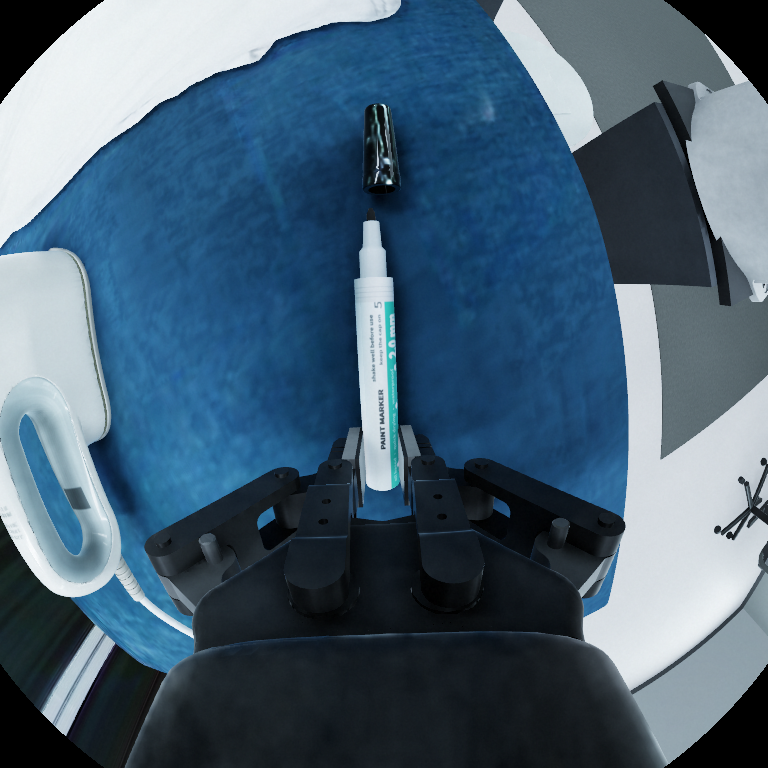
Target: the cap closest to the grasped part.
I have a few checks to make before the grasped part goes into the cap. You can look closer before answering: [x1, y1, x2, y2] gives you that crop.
[290, 170, 410, 290]
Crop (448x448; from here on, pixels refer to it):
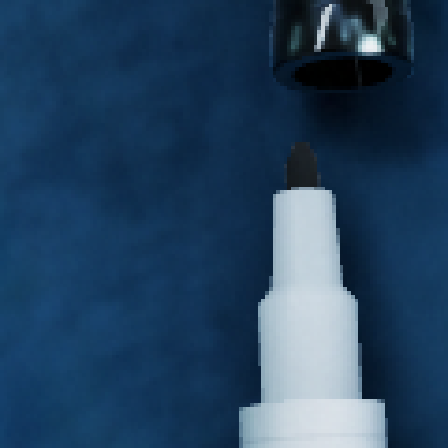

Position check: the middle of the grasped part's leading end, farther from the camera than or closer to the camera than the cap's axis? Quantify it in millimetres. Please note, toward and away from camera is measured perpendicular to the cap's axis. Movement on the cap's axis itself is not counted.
1.7 mm farther

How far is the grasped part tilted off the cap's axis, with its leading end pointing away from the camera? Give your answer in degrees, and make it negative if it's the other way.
1
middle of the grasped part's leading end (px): (301, 143)
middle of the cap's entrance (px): (343, 73)
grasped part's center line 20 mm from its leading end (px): (308, 307)
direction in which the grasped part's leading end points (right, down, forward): [-0.04, -0.97, -0.23]
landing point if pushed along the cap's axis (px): (298, 80)
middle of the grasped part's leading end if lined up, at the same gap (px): (346, 137)
